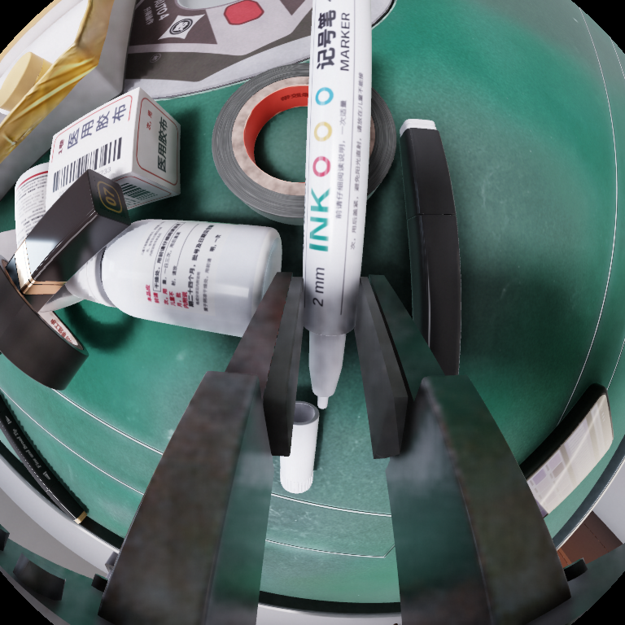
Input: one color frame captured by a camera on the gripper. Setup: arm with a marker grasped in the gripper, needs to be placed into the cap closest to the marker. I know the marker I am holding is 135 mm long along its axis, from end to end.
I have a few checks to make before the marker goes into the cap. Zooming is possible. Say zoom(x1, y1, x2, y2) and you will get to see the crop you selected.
zoom(260, 310, 400, 450)
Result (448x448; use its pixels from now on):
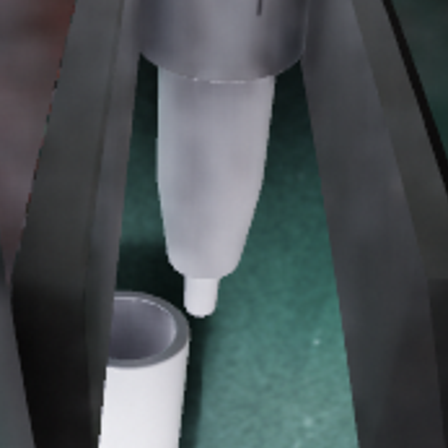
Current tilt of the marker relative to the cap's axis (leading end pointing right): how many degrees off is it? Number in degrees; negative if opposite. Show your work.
Leading end at [199, 313]
30 mm back along its center line: [217, 65]
If it were straight, that would be at [222, 48]
The difference has a component of 5.7 px left
At about 11.13 px/mm, that's 5.7 / 11.13 = 0.5 mm
Its back end leans asin(0.5 / 30) = 1° that way, so its leading end points right
Answer: 1
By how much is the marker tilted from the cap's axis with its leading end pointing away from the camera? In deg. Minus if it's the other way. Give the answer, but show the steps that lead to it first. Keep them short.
Leading end at [199, 313]
30 mm back along its center line: [217, 65]
If it were straight, that would be at [222, 48]
The difference has a component of 14.8 px toward the camera
At about 4.01 px/mm, that's 14.8 / 4.01 = 3.7 mm
Its back end leans asin(3.7 / 30) = 7° that way, so its leading end points away from the camera
Answer: 7
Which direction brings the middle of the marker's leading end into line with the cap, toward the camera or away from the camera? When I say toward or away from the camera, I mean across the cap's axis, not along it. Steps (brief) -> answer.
Leading end at [199, 313], cap at [125, 327]
Gap along the axis ≈ 6.1 mm
Pushed straight in, it lands at [195, 356]
Its miss has a component of 24.2 px toward the camera
Scale that way ≈ 5.58 px/mm
Offset = 24.2 / 5.58 = 4.3 mm
Answer: away
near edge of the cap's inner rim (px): [121, 358]
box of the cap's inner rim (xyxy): [76, 298, 174, 358]
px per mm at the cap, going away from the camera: 5.4
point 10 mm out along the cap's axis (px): [128, 255]
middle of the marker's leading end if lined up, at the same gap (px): [127, 284]
